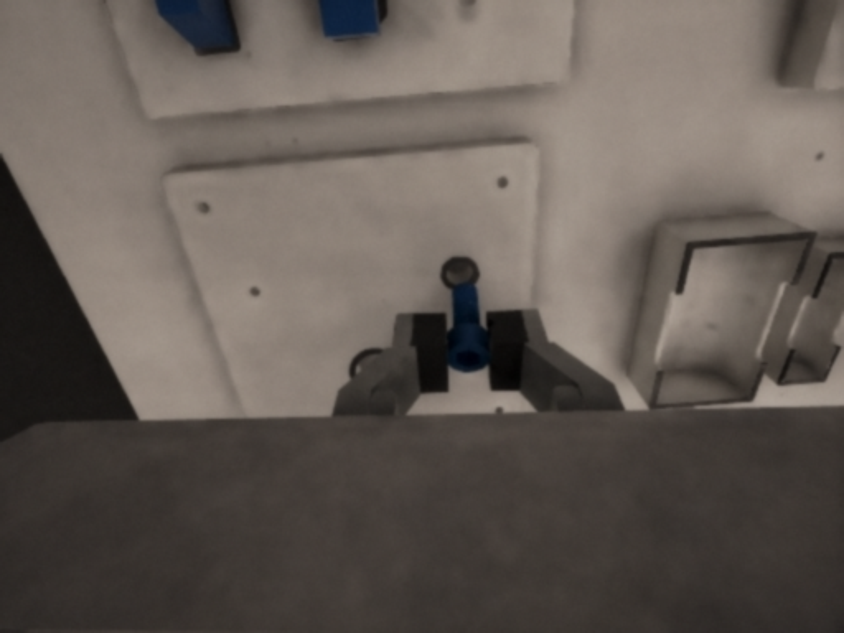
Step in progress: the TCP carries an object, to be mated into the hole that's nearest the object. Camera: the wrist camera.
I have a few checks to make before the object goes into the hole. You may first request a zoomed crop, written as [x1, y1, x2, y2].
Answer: [350, 210, 520, 380]
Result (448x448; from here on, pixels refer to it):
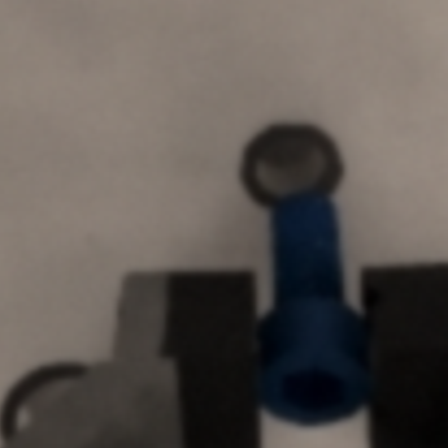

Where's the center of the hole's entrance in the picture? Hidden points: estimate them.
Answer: (291, 168)

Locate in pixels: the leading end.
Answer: (303, 213)

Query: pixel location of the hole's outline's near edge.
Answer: (283, 137)

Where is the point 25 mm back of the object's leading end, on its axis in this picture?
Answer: (311, 364)

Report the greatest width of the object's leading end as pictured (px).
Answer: 67 px

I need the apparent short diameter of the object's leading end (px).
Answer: 49 px

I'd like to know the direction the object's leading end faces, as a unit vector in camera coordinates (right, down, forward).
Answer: [0.03, -0.70, 0.71]

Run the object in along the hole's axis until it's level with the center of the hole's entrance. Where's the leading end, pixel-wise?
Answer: (298, 194)

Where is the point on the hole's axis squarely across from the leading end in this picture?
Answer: (295, 187)

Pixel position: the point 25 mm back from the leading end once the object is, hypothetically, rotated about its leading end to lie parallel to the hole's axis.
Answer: (330, 319)

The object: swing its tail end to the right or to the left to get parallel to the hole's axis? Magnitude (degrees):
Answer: Right, 7°

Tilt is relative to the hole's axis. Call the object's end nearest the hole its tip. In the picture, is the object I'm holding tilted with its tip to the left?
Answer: No

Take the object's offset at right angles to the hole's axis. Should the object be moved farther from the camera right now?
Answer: No

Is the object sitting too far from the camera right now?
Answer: Yes

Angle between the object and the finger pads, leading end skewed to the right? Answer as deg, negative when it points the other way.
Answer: 1

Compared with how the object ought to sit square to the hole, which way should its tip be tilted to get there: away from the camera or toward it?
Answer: Away from the camera

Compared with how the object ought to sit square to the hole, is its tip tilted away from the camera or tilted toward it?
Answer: Toward it

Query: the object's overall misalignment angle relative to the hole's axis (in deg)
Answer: 15°
